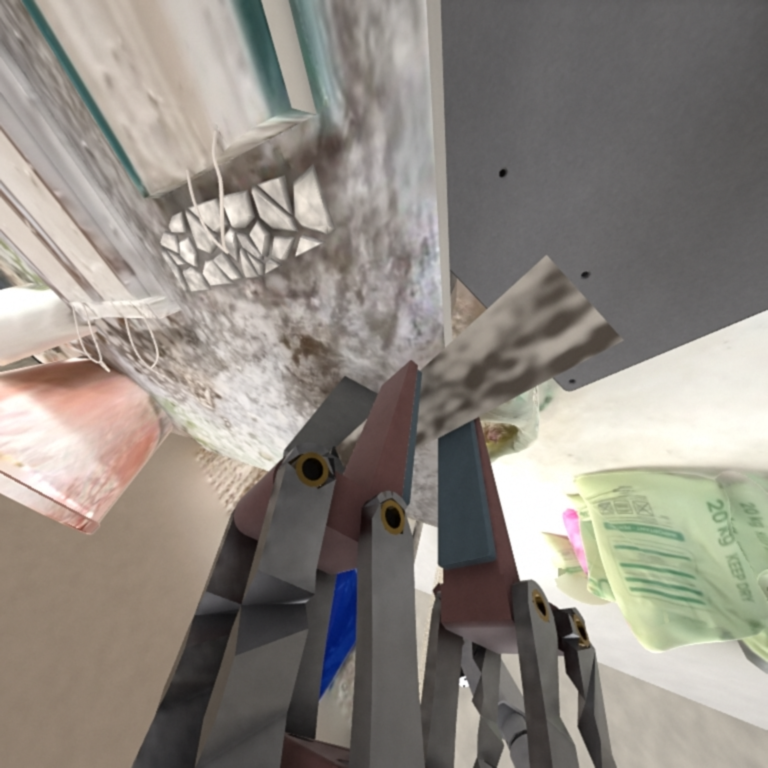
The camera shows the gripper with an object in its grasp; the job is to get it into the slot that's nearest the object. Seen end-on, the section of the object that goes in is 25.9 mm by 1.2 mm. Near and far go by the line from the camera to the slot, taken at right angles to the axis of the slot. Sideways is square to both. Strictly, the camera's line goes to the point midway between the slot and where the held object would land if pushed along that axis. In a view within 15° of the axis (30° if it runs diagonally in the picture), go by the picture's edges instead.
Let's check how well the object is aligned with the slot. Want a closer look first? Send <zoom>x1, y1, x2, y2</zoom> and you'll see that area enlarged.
<zoom>270, 340, 470, 540</zoom>
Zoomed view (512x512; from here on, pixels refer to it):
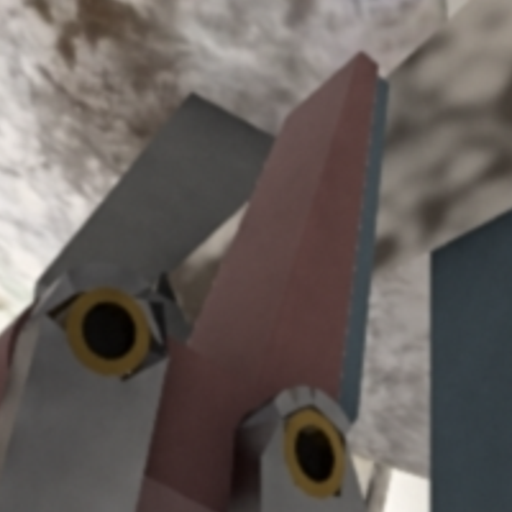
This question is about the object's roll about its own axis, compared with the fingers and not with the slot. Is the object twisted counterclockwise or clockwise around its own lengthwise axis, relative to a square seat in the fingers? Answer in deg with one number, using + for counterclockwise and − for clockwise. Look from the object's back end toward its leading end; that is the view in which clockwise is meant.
-22
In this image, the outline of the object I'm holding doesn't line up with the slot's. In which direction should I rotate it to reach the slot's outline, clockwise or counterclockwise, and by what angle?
Counterclockwise, 14°.
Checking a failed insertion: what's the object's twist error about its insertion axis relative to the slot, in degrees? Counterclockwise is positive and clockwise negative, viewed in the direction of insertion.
-14°
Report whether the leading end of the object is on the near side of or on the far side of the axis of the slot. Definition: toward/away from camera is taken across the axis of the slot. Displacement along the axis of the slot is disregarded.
near side
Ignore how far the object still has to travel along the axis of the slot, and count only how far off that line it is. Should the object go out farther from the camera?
Yes
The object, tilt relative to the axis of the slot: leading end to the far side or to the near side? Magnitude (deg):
10° to the near side
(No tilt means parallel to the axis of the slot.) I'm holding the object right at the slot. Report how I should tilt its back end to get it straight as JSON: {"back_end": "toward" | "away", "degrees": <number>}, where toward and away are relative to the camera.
{"back_end": "toward", "degrees": 10}
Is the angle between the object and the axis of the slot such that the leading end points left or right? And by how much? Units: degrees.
18° left
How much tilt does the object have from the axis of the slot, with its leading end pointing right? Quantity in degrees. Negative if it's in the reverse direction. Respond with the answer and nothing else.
-18
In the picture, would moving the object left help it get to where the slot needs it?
No
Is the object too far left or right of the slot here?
left
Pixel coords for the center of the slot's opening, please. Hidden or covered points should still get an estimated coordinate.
(209, 309)
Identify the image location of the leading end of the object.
(188, 322)
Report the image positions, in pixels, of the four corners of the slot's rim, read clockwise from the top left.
(162, 271), (267, 329), (258, 349), (151, 289)
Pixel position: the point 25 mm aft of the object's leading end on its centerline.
(250, 279)
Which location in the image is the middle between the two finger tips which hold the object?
(411, 166)
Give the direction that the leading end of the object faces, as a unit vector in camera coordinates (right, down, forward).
[-0.63, 0.56, 0.53]
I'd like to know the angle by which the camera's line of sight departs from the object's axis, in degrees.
39
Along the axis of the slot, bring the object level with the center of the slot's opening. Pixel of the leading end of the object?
(186, 326)
